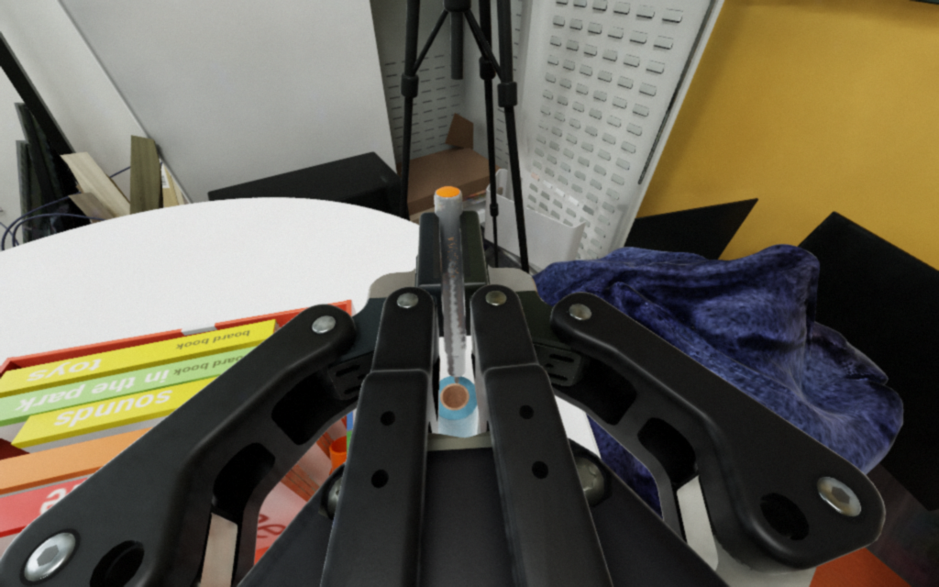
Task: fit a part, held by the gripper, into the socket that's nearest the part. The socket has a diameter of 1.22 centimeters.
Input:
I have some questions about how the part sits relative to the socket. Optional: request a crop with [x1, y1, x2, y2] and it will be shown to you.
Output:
[410, 340, 520, 450]
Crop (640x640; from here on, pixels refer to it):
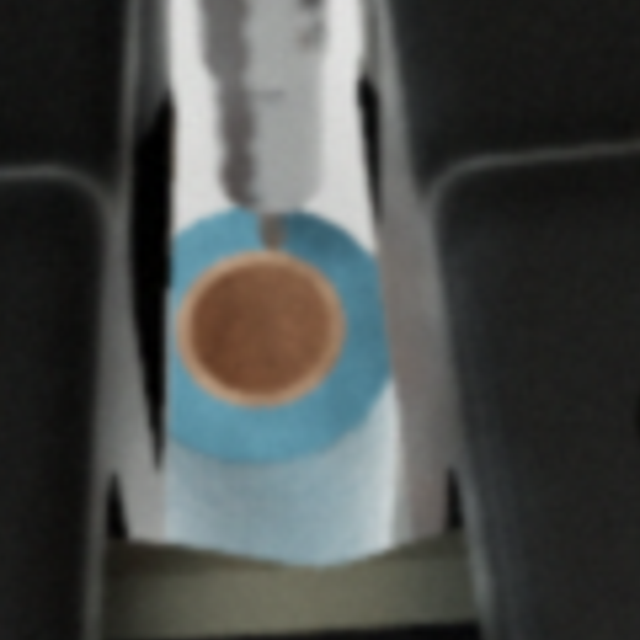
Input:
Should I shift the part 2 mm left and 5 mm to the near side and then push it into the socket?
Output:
Not yet. Swing the part's back end 6 deg to the near side, pivoting on its lower end. Then make that move, and guide it straight in.
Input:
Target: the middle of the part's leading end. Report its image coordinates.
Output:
(274, 244)
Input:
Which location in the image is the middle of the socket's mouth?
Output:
(260, 326)
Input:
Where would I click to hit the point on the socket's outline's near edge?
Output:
(263, 393)
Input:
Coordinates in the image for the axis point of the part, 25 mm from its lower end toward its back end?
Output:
(265, 53)
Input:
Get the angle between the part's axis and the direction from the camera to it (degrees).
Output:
35 deg
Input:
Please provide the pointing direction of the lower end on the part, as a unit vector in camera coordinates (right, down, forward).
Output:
[0.00, 0.76, 0.65]
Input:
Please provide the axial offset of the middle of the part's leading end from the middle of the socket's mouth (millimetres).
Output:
6 mm
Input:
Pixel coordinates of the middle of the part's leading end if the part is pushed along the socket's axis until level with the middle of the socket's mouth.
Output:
(275, 277)
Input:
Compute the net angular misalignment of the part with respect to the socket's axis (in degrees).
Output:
6 deg
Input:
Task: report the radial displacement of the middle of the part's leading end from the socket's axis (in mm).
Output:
5 mm
